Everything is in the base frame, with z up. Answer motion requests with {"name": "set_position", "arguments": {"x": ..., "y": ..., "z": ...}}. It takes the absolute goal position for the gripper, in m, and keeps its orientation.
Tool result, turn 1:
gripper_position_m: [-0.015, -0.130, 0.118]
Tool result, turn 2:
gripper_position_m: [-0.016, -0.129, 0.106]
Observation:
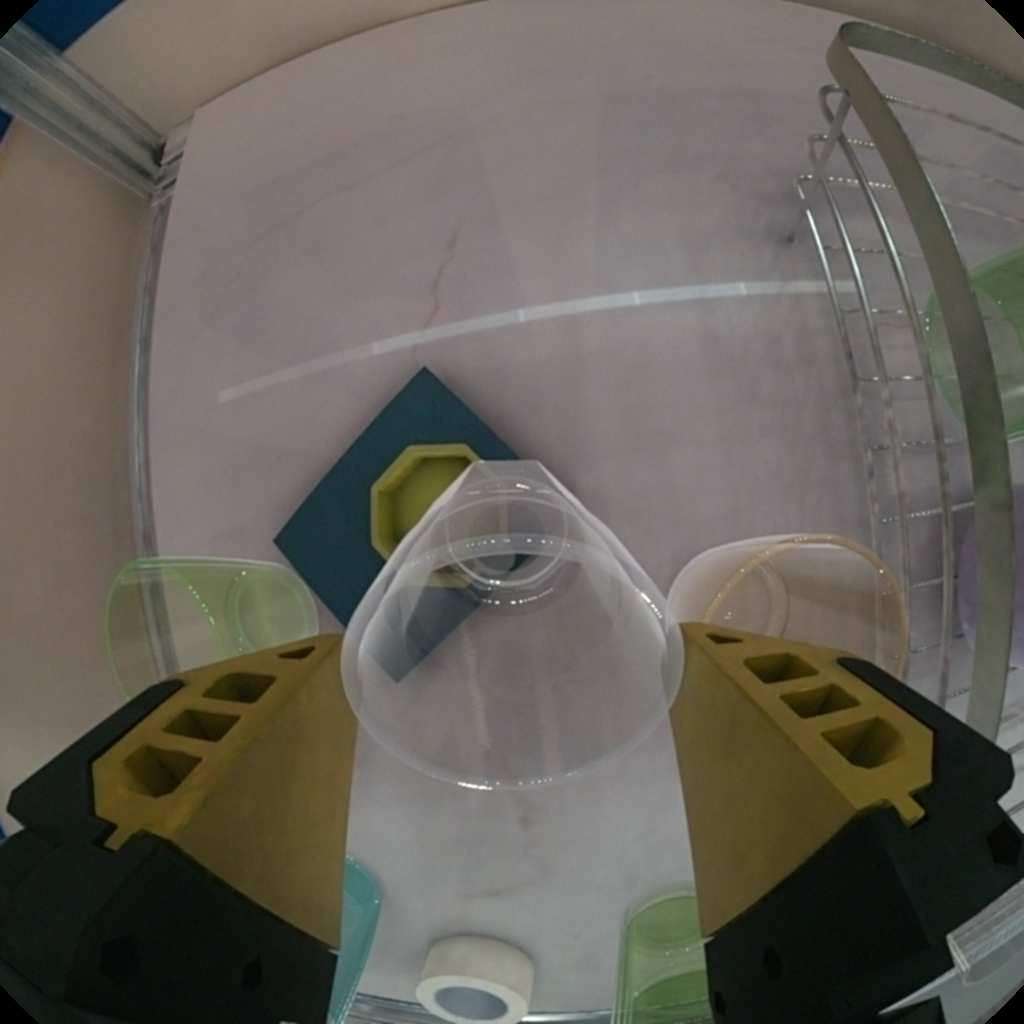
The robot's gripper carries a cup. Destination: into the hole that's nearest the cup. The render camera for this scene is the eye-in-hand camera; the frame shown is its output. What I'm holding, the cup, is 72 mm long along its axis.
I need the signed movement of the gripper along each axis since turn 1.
[-0.001, 0.001, -0.012]

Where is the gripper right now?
[-0.016, -0.129, 0.106]

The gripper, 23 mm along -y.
{"name": "set_position", "arguments": {"x": -0.016, "y": -0.152, "z": 0.106}}
